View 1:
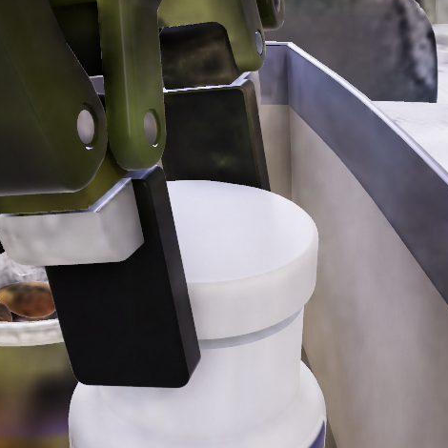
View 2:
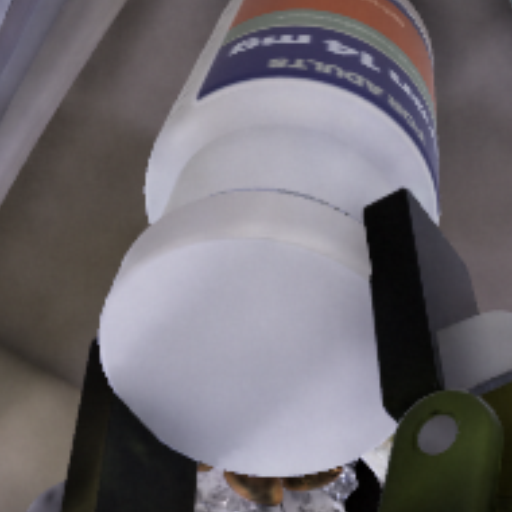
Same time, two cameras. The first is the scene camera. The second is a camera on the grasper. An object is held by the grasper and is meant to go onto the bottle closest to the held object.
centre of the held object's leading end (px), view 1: (196, 273)
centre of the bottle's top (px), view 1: (200, 290)
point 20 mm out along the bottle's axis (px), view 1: (201, 196)
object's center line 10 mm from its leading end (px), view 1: (196, 227)
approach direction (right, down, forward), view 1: [-0.04, 0.94, 0.35]
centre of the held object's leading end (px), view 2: (265, 323)
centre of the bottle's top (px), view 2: (269, 303)
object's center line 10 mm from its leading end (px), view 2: (256, 367)
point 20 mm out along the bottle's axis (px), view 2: (250, 393)
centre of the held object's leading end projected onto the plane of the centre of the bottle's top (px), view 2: (268, 311)
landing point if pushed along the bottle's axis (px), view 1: (196, 287)

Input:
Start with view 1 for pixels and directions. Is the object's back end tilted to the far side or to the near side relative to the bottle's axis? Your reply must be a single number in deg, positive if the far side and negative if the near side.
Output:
-1

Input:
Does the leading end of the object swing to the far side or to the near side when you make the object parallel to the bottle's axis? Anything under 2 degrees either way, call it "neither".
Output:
neither

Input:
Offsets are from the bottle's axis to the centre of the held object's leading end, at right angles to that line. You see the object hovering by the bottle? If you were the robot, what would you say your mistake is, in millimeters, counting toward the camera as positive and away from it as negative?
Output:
-1.5 mm
